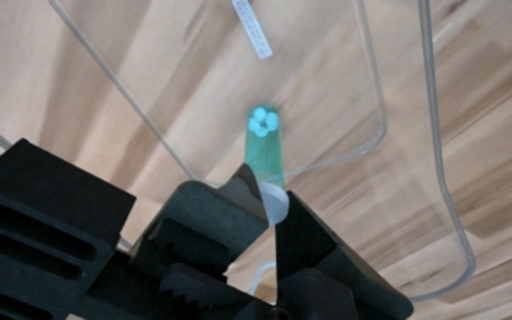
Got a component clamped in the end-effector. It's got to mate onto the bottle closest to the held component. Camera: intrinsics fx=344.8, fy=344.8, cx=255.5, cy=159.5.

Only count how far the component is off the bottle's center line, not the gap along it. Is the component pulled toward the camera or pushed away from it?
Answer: pulled
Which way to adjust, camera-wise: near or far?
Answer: Far.
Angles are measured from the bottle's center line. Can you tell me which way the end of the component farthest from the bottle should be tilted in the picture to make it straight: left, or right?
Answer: Right
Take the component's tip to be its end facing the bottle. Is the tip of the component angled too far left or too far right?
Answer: Too far right
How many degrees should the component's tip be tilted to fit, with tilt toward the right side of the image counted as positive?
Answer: -7.7°
